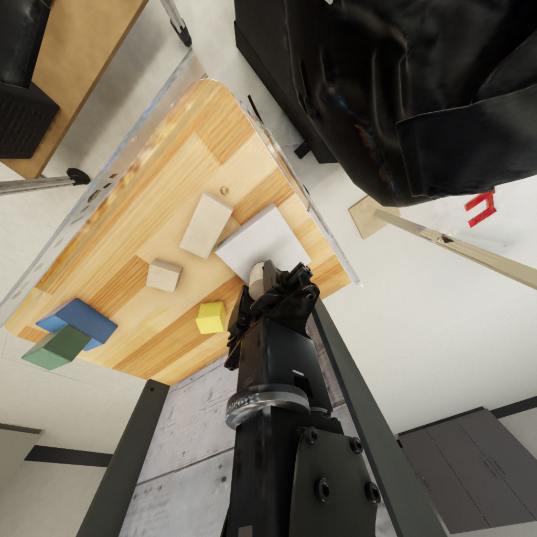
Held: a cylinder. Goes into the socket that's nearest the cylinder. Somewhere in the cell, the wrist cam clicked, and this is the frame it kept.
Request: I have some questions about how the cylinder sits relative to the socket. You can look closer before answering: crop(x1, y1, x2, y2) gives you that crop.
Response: crop(220, 230, 320, 330)
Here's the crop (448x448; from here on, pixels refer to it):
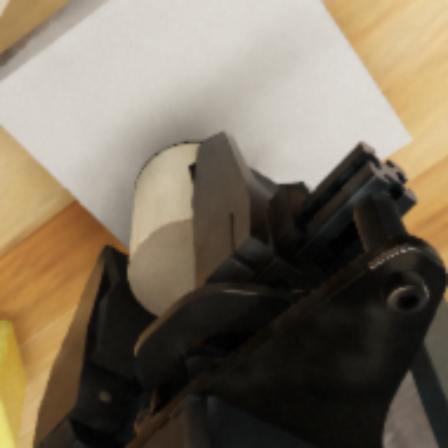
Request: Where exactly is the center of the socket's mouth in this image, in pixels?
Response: (194, 193)
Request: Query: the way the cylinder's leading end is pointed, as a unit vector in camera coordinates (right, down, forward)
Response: [-0.04, -0.52, 0.85]
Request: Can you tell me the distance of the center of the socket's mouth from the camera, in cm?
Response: 19.3 cm
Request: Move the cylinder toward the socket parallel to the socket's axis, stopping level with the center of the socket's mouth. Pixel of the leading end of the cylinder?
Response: (194, 182)
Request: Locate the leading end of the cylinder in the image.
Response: (196, 195)
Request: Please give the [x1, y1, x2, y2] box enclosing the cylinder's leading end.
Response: [135, 142, 256, 243]
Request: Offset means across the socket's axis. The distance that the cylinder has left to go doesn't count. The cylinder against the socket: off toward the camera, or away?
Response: toward the camera
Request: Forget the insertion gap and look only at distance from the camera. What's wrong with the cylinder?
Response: Too close to the camera.
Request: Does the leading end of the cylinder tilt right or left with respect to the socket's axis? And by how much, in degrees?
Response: 3.5° right
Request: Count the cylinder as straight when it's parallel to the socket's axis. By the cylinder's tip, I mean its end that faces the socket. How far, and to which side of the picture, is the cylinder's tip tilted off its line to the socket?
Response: 3.5° to the right
